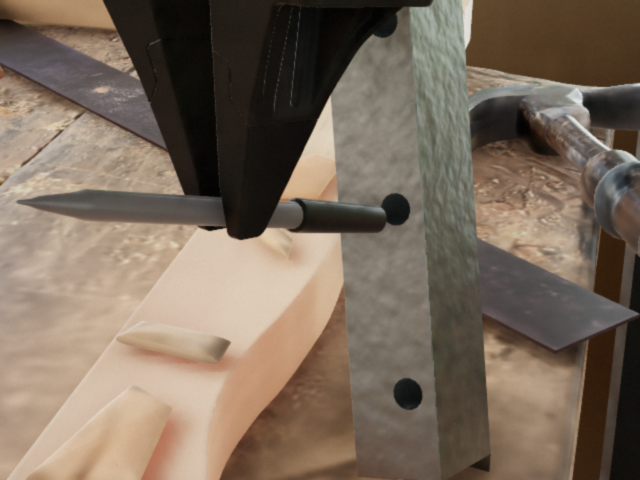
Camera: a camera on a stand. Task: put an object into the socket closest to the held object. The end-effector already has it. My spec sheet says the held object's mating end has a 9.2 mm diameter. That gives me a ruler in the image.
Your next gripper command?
Swing the object's tail end 7 deg down in the image and 5 deg toward the camera, pivoting on its leading end. Move the object 0.0022 m up in the image and 0.0038 m away from the camera. Then guide it straight in.
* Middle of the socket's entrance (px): (395, 209)
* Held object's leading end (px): (377, 219)
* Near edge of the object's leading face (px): (389, 217)
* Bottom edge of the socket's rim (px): (398, 225)
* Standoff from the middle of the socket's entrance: 0.0201 m
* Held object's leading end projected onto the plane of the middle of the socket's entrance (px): (407, 214)
